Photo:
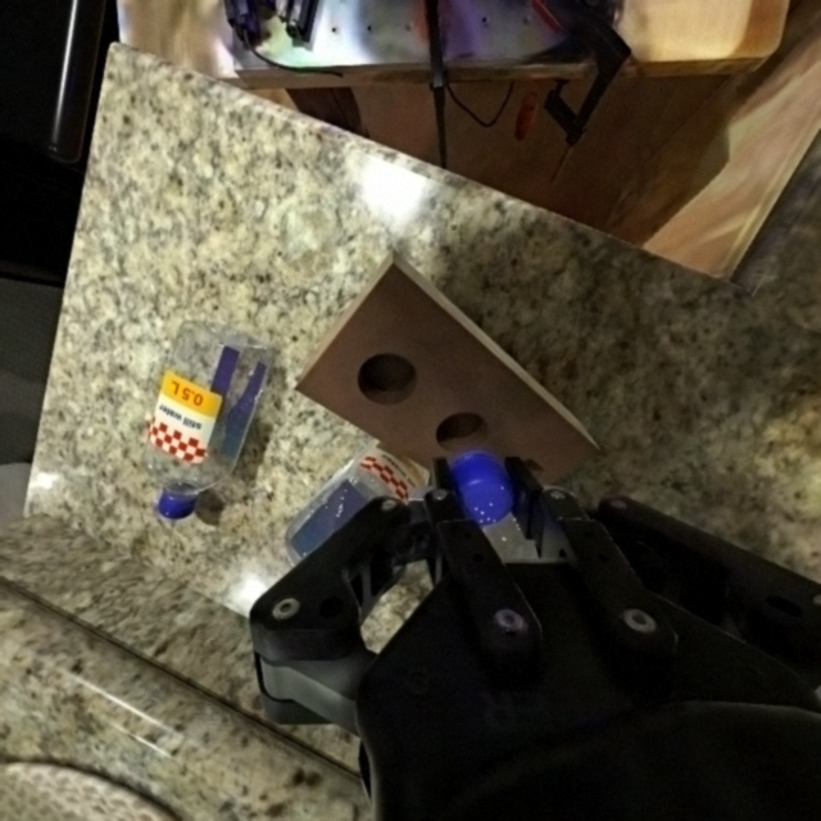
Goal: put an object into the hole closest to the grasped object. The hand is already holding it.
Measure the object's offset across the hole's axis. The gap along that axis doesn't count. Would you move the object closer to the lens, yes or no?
No

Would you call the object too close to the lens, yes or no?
Yes

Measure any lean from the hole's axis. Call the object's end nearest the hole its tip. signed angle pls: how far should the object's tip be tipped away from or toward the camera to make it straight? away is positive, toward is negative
-8°
